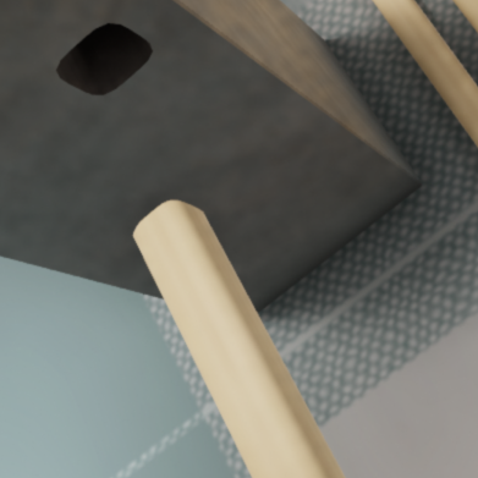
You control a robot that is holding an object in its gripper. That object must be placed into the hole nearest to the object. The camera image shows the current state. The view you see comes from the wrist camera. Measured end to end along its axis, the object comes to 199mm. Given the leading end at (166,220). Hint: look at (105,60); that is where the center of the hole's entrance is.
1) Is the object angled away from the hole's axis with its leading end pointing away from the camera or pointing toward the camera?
away
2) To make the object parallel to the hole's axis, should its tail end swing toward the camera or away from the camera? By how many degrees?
3° away
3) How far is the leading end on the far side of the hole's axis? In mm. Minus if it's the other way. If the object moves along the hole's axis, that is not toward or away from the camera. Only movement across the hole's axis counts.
1.6
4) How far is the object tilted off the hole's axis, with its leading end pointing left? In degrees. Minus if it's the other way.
-1
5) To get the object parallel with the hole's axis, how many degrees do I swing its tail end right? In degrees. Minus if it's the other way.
1
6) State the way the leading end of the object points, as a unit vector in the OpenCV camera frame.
[-0.48, -0.76, 0.44]
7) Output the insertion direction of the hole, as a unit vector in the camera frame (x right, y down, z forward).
[-0.49, -0.78, 0.39]
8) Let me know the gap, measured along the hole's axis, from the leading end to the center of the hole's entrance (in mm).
17.6
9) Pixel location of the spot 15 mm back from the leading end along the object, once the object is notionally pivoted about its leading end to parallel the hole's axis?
(241,359)
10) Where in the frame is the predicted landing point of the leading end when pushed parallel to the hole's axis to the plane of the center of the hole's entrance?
(91,80)
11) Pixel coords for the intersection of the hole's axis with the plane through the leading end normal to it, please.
(183,201)
